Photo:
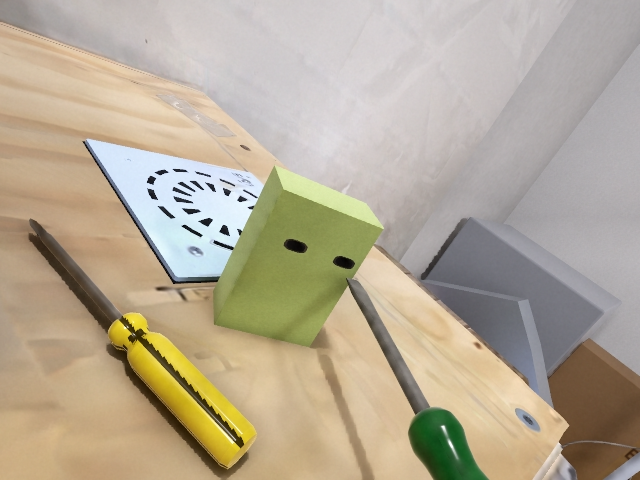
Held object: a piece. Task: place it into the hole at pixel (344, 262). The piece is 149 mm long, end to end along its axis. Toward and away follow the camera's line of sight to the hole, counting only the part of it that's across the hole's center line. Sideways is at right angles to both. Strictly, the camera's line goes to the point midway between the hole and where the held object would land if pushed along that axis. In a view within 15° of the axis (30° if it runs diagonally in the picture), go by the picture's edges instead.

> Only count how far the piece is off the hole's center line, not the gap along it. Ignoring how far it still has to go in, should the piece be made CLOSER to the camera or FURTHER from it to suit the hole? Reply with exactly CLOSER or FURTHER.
CLOSER

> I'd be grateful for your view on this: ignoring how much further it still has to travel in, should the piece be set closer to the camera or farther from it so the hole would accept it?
closer

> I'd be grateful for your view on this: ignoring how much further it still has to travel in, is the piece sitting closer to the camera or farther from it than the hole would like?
farther

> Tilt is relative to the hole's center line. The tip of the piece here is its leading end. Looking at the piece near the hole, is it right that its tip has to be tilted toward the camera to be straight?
No

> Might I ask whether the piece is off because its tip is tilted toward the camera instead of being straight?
Yes

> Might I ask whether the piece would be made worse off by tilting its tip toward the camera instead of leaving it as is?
Yes
